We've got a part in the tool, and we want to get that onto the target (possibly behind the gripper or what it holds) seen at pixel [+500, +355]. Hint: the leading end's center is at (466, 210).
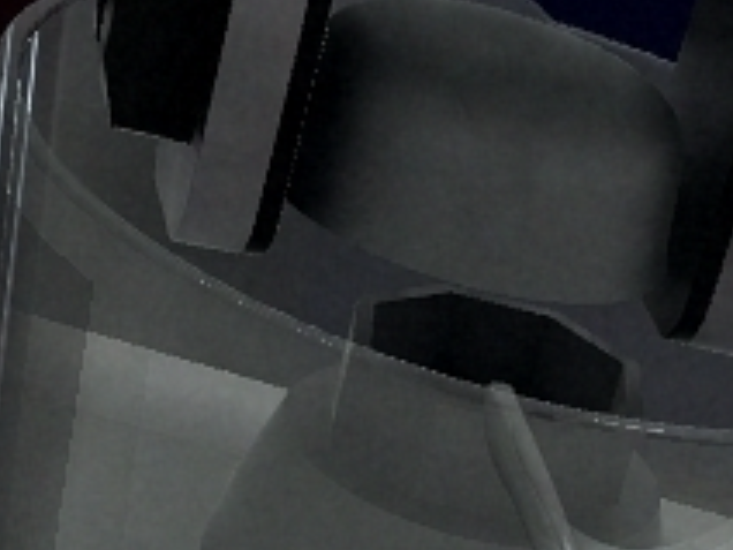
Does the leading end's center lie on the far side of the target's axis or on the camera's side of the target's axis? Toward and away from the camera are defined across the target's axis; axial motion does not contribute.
Camera's side
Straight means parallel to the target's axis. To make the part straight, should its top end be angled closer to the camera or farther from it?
It should be angled closer to the camera.
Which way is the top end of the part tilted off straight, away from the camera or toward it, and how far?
Away from the camera, 2 degrees
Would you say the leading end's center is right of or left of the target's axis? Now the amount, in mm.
Left, 5.3 mm
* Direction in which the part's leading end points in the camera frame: [-0.32, 0.85, 0.43]
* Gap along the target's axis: 14.4 mm
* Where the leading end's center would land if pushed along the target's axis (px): (422, 380)
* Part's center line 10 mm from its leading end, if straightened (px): (499, 87)
